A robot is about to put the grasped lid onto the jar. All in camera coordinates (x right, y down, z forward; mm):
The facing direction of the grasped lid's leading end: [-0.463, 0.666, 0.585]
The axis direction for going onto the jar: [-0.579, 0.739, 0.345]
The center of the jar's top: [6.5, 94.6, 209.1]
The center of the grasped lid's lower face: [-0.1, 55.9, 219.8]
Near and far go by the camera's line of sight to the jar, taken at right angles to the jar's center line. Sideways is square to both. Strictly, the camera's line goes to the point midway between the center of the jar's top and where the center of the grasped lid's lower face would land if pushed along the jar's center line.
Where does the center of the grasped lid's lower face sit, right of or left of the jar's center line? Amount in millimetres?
33.1 mm left
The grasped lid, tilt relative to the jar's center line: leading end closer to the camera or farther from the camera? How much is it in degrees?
16 degrees farther
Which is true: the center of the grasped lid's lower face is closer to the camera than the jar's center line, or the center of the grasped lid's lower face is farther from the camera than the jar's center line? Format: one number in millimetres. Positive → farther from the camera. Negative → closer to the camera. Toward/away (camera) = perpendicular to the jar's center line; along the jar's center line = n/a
11.0
